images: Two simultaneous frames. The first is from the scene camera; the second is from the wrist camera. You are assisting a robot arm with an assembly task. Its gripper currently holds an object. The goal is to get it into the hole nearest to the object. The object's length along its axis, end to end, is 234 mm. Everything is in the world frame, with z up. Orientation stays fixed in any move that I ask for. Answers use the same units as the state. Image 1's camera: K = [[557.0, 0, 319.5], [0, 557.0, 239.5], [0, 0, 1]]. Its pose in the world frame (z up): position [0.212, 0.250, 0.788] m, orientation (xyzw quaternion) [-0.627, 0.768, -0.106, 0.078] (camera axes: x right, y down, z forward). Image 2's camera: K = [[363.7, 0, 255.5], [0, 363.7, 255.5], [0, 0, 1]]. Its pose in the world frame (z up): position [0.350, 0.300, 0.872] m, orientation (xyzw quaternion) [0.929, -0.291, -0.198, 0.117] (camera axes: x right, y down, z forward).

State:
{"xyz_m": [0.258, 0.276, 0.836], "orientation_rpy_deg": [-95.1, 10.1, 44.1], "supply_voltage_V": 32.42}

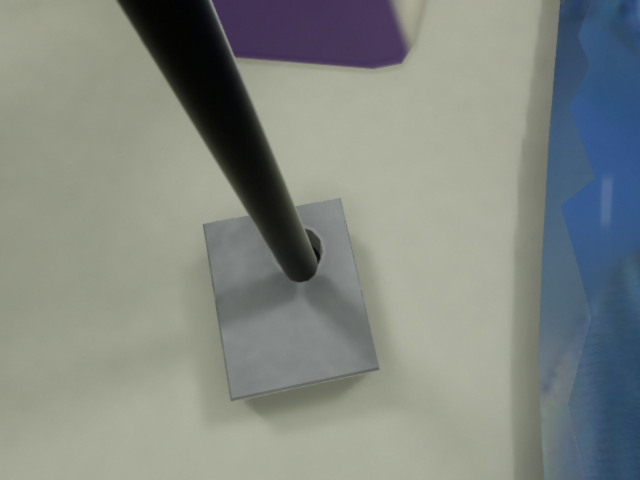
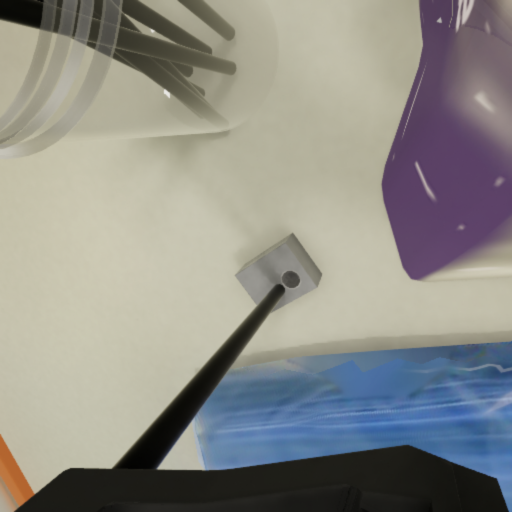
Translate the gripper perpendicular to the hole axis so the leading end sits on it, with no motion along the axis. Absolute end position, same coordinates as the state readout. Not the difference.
[0.265, 0.276, 0.836]
